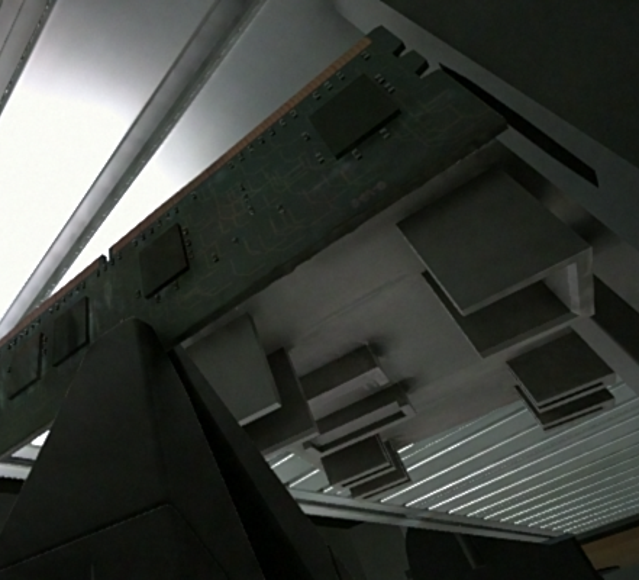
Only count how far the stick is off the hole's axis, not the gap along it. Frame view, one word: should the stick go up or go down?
down

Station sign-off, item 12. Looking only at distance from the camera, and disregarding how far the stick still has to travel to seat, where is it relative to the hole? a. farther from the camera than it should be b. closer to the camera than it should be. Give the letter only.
b

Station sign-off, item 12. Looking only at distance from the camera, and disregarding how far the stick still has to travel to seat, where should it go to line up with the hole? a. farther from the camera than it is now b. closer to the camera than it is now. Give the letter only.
a

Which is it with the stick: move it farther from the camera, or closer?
Move it farther from the camera, 3.2 mm.
